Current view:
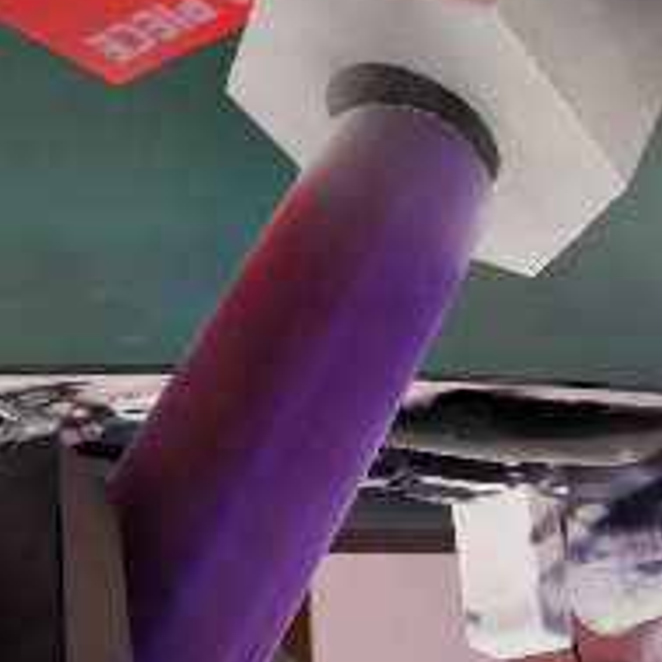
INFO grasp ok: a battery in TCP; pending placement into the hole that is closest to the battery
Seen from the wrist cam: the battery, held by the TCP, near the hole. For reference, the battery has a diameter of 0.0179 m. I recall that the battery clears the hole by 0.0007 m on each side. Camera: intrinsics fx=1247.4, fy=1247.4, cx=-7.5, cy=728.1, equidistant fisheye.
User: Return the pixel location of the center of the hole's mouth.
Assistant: x=411, y=132
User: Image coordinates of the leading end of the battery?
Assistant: x=409, y=171
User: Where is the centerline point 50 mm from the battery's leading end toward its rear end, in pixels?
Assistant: x=188, y=567
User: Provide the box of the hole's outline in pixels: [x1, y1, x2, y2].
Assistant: [325, 63, 500, 197]
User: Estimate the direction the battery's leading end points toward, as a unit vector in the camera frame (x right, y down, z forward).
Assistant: [0.50, -0.83, 0.24]
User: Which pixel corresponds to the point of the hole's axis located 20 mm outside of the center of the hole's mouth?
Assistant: x=327, y=277
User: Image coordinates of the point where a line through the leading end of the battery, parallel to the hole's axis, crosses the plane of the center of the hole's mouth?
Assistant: x=432, y=132
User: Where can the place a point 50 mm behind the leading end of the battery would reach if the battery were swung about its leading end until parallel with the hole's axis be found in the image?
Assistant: x=161, y=597
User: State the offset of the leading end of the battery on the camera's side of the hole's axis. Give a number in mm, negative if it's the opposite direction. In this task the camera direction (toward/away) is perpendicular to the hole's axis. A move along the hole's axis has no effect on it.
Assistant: 1.8
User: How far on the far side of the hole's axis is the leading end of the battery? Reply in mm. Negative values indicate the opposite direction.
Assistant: -1.8
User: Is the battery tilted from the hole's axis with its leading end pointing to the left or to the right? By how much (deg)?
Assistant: Left, 1 degree
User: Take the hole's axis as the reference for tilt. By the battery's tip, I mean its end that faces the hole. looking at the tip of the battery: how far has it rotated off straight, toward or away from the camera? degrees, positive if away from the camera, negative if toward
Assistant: +12°
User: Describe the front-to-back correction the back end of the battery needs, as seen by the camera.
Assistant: Leaning away from the camera
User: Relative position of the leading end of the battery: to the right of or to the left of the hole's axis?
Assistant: Right
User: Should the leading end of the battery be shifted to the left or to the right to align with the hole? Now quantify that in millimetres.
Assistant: Left, 1.8 mm
